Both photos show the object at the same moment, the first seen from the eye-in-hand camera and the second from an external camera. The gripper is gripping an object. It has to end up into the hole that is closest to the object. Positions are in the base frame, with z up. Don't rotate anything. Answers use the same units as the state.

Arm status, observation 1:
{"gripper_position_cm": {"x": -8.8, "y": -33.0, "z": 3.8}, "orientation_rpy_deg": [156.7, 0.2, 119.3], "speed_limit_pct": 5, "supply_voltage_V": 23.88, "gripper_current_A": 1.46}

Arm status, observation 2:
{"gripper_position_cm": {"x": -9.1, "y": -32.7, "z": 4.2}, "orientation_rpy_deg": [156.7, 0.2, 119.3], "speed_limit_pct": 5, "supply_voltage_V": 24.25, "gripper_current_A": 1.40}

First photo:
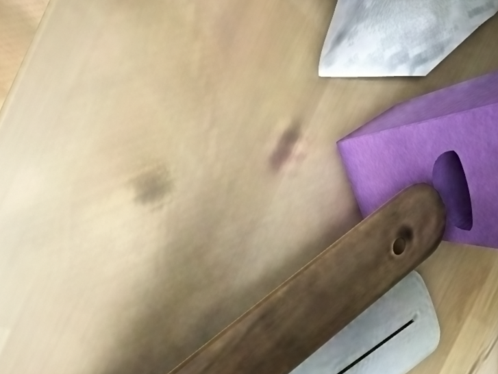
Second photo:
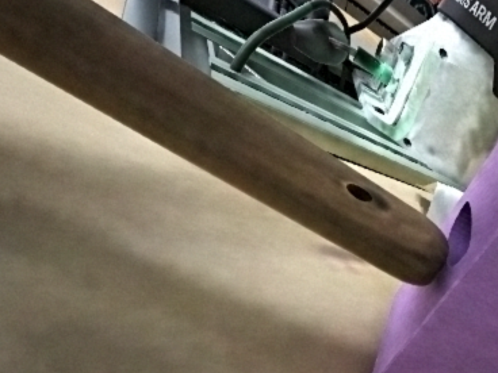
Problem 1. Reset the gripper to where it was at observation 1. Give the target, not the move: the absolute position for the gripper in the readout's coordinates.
{"x": -8.8, "y": -33.0, "z": 3.8}
